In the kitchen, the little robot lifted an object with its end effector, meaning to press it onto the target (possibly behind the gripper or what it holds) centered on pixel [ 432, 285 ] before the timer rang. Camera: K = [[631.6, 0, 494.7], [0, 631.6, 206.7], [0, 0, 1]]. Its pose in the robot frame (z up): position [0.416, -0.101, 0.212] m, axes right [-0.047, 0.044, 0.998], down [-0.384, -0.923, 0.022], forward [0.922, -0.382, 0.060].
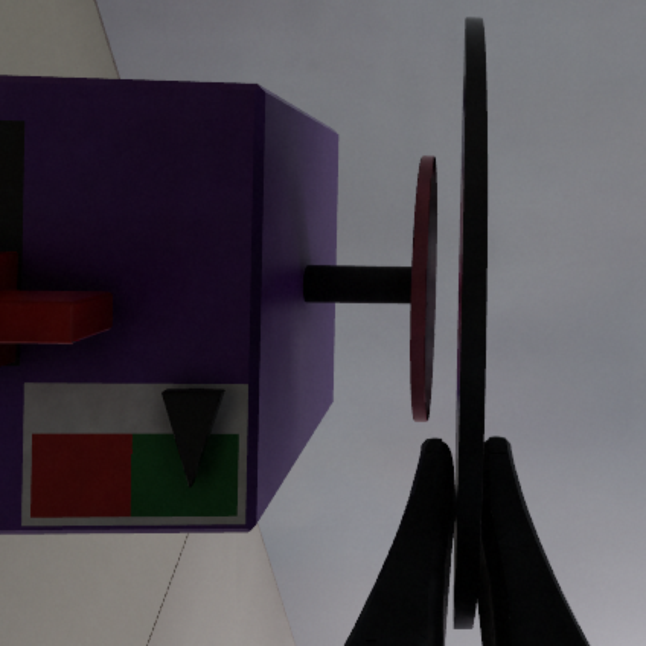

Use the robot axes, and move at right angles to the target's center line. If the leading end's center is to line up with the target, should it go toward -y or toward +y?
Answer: -y
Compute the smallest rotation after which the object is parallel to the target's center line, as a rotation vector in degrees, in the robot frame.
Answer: [0, 0, 0]
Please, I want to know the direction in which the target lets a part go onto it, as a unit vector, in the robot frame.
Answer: [0.00, 0.00, -1.00]
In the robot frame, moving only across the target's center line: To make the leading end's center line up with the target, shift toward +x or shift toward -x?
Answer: +x
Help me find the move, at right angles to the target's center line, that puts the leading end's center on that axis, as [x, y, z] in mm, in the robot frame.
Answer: [29.5, -12.0, 0.0]
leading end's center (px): (459, 301)
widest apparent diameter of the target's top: 264 px
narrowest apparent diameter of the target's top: 10 px
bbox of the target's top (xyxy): [425, 156, 437, 420]
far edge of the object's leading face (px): (458, 298)
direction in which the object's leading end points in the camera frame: [-1.00, -0.02, -0.06]
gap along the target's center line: 8.6 mm
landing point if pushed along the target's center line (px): (427, 301)
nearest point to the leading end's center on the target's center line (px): (458, 286)
